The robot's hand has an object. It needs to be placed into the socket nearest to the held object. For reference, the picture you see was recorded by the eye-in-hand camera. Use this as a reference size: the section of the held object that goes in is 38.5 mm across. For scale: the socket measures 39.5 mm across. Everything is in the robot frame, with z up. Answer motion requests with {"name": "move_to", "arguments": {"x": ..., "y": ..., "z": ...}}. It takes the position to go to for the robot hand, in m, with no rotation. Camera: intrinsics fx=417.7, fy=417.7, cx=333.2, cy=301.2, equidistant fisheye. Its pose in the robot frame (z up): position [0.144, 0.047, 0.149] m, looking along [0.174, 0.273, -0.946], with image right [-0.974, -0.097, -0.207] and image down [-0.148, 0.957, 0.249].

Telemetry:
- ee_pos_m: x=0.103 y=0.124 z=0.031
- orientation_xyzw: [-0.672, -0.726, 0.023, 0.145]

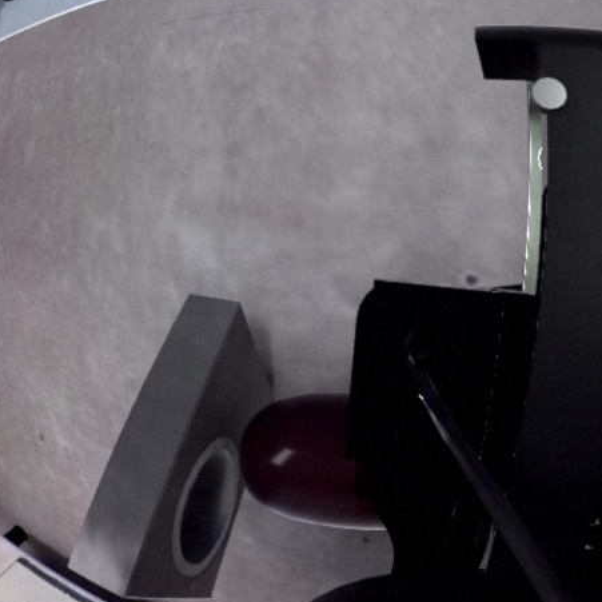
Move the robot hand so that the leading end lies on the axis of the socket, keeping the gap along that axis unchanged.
{"name": "move_to", "arguments": {"x": 0.103, "y": 0.138, "z": 0.048}}
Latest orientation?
[-0.672, -0.726, 0.023, 0.145]
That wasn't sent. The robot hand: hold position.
{"name": "move_to", "arguments": {"x": 0.103, "y": 0.124, "z": 0.031}}
